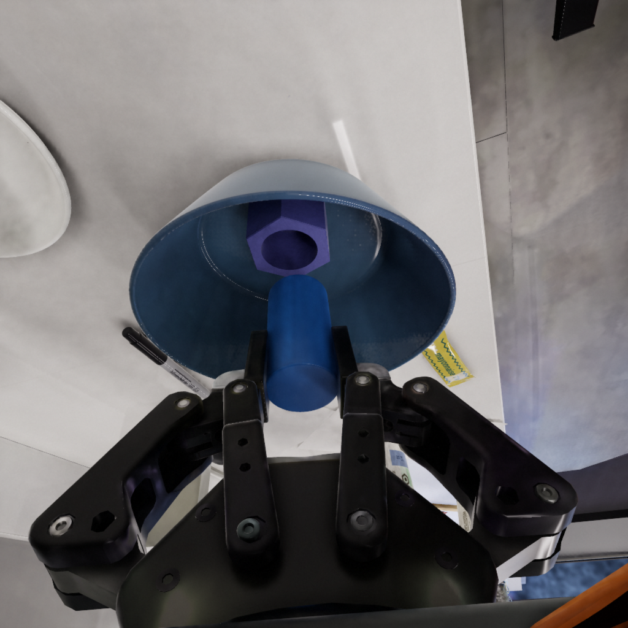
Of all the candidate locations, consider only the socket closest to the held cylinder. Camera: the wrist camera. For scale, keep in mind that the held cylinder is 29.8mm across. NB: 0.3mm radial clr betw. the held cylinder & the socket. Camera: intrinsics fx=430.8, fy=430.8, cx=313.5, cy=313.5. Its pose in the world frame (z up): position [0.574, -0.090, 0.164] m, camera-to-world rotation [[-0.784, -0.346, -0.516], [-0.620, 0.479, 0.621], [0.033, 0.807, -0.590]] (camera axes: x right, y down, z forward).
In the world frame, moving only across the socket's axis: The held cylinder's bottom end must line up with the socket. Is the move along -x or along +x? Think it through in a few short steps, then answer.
Move right ≈ -4.3 mm, along [-0.80, -0.59, 0.00]
Move to the far side ≈ -3.4 mm, along [-0.59, 0.80, 0.00]
x: -4.3 × -0.8 + -3.4 × -0.59 = 5.4 mm
Answer: +x
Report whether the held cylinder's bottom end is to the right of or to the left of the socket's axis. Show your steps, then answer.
Leading end at [297, 298], socket at [289, 250]
Gap along the axis ≈ 29.9 mm
Pushed straight in, it lands at [297, 255]
Its miss has a component of 7.9 px right
Scale that way ≈ 1.84 px/mm
Offset = 7.9 / 1.84 = 4.3 mm
Answer: Right
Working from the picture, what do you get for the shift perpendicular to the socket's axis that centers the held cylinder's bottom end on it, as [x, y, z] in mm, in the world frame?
[5.5, -0.2, 0.0]
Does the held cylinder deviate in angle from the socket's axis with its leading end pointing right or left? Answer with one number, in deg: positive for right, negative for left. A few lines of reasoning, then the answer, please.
Leading end at [297, 298]
50 mm back along its center line: [301, 371]
If it were straight, that would be at [299, 388]
The difference has a component of 2.2 px right
At about 2.34 px/mm, that's 2.2 / 2.34 = 0.9 mm
Its back end leans asin(0.9 / 50) = 1° that way, so its leading end points left
Answer: -1
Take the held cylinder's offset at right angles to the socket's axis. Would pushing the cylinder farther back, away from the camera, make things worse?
Yes
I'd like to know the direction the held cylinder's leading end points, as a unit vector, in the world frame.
[-0.13, 0.21, -0.97]
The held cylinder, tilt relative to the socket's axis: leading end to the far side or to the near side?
Far side
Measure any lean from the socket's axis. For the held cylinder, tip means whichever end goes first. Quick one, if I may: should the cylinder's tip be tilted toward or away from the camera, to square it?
Toward
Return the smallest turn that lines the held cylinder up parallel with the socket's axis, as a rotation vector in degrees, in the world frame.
[-12, -7, 0]
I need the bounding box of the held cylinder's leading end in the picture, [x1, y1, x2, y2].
[268, 273, 327, 320]
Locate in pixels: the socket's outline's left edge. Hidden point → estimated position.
[261, 250]
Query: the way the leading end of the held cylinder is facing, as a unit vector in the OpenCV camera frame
[-0.06, -0.64, 0.77]
